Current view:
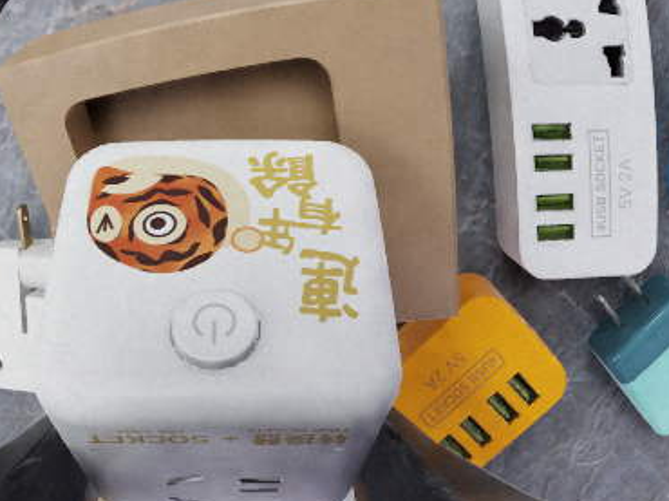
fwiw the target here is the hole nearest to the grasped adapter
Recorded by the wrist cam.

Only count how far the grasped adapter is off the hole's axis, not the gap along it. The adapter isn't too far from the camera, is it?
No, it isn't.

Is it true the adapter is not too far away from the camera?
Yes

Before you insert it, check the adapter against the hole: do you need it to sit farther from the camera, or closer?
Farther

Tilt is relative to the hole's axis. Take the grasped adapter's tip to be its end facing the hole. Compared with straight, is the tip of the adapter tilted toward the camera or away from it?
The tip is tilted 18° toward the camera.

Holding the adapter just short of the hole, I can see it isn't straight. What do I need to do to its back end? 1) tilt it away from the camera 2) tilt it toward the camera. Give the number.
2

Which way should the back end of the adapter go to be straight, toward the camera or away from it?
Toward the camera, by 18°.

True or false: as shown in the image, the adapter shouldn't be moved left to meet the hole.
False

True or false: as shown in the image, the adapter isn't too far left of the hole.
True

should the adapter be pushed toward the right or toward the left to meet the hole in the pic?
toward the left

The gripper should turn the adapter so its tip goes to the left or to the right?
So the tip goes to the right.

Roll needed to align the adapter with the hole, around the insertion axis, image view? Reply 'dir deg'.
ccw 13
